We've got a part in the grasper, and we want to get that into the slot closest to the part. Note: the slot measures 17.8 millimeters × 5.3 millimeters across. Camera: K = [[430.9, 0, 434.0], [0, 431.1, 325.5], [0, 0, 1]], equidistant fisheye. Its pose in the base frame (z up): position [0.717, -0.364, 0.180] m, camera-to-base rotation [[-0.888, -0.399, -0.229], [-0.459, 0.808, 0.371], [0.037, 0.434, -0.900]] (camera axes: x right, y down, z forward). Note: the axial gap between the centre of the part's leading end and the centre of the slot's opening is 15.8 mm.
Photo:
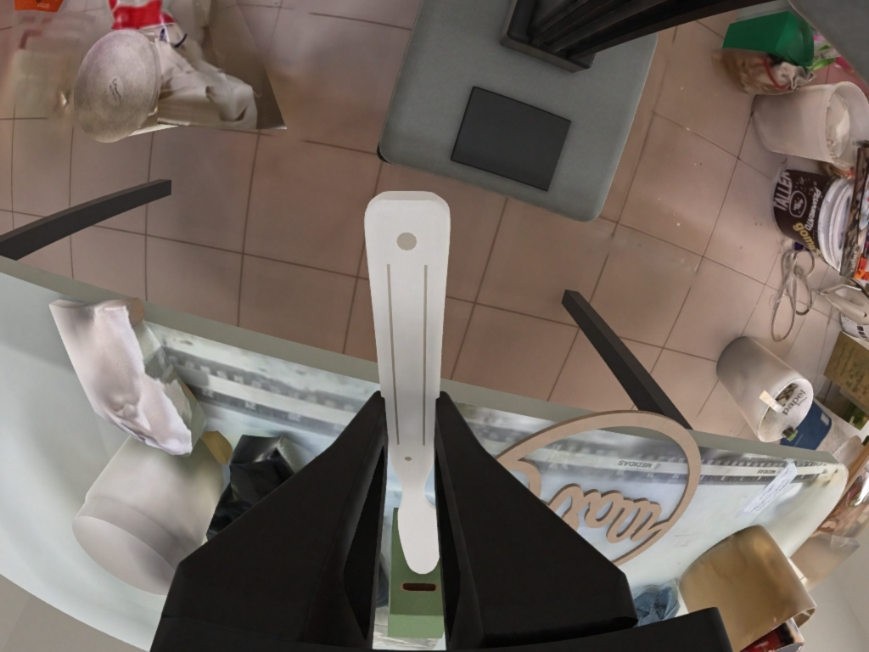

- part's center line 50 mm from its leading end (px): (421, 535)
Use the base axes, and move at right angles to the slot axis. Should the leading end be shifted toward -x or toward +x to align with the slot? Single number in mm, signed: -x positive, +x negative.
0.1
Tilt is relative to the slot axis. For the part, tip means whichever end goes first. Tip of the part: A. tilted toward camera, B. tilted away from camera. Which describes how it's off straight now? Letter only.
B
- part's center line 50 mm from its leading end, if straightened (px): (433, 514)
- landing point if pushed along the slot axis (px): (419, 587)
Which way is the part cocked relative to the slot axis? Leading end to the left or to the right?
right
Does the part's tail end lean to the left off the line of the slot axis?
yes
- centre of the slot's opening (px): (419, 587)
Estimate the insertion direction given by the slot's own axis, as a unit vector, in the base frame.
[-0.35, 0.94, 0.00]
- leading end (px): (422, 572)
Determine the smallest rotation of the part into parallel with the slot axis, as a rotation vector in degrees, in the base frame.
[12, 5, -6]
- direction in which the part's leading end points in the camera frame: [-0.02, 0.78, 0.62]
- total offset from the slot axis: 0.1 mm
